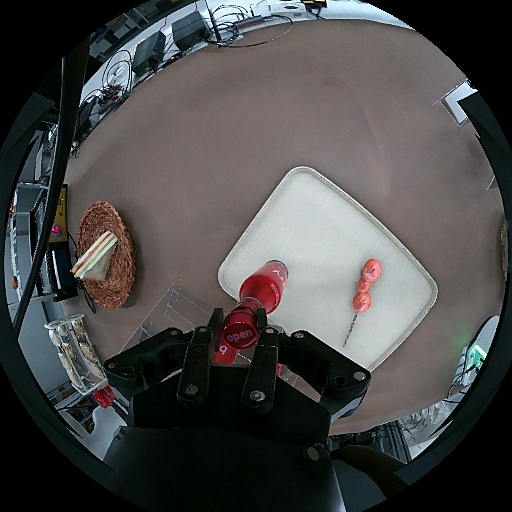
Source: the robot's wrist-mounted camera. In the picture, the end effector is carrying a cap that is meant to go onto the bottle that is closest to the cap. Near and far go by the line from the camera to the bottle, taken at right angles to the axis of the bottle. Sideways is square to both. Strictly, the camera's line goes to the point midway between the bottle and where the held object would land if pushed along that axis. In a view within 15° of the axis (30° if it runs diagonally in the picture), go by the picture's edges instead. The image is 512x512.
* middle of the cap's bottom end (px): (240, 325)
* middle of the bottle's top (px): (243, 318)
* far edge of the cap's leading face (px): (232, 337)
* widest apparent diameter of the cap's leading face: 35 px
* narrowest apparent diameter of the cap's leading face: 29 px
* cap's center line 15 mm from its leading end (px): (240, 334)
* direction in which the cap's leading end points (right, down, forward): [-0.02, -0.16, 0.99]
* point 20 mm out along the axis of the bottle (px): (235, 329)
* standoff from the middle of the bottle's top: 4.3 mm
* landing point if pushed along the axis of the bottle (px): (242, 323)
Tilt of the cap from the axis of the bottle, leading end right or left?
left
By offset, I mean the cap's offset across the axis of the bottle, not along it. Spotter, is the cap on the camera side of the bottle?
No
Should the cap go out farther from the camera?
No
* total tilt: 15.2 degrees
